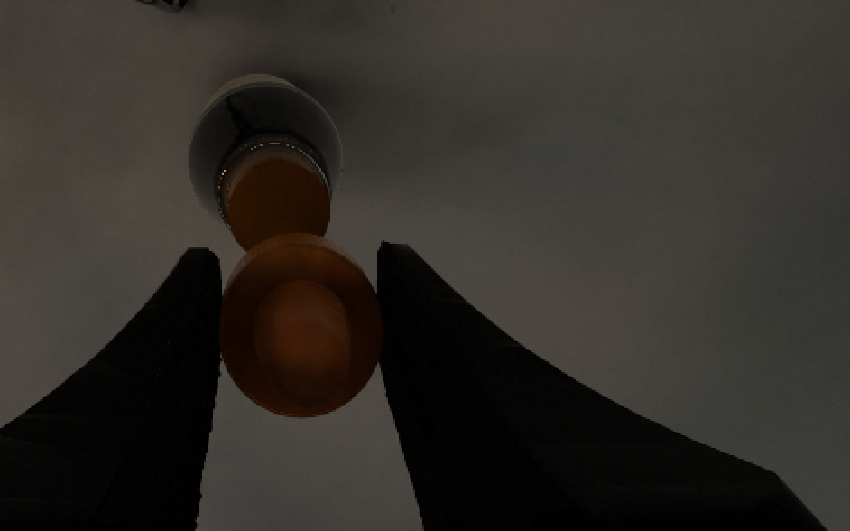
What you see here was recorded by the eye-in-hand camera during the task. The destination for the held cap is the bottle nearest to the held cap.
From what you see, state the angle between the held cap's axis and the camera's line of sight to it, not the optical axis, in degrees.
10°
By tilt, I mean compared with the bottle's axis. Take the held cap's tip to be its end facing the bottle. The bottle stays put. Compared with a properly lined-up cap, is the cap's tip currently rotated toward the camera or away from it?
The tip is rotated 15° away from the camera.
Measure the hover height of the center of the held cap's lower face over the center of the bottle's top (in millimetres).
23.2 mm
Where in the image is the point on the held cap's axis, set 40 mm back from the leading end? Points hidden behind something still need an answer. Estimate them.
(307, 361)
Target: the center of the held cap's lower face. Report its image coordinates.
(297, 309)
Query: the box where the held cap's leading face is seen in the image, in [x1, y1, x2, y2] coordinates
[222, 232, 372, 389]
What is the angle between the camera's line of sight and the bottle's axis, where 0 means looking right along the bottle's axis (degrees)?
16°
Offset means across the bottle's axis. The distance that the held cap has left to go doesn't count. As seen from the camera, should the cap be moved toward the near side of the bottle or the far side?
near
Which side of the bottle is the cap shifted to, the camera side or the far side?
The far side, 14.3 mm.
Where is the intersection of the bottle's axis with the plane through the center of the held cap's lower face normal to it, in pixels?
(287, 243)
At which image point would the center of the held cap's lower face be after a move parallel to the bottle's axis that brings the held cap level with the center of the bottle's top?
(287, 268)
